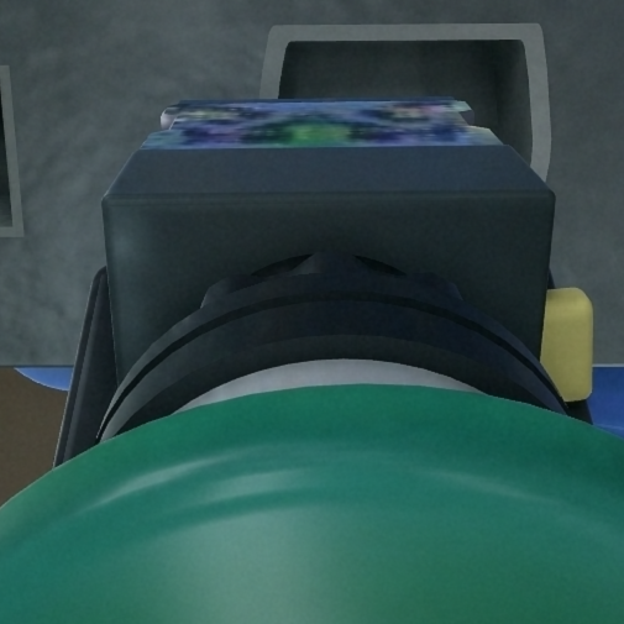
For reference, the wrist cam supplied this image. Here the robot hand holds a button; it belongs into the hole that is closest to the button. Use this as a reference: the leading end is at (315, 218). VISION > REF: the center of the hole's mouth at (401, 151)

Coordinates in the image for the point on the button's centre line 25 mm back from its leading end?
(322, 308)
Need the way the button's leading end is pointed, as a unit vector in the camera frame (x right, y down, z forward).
[0.01, -0.36, 0.93]
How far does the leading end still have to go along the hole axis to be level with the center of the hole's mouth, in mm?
Hard to tell when looking along the axis: probably 30 to 46 mm. A look from the side would settle it.
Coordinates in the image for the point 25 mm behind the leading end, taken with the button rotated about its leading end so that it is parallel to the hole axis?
(322, 283)
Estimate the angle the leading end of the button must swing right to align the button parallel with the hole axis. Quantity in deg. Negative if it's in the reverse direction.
-0.1
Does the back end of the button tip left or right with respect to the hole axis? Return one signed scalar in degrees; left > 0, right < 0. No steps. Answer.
+0.1
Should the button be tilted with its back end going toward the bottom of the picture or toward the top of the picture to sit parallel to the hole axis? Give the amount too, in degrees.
up, 5.4 deg
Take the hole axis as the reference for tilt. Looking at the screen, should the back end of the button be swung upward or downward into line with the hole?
upward
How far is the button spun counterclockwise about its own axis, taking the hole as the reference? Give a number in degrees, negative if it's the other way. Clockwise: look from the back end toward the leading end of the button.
+0.4
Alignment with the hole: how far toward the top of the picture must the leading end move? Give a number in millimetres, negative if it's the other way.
+2
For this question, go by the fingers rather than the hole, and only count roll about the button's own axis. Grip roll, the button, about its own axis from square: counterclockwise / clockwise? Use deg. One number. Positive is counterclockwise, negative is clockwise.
-1.0
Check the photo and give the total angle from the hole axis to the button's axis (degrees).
5.4 deg
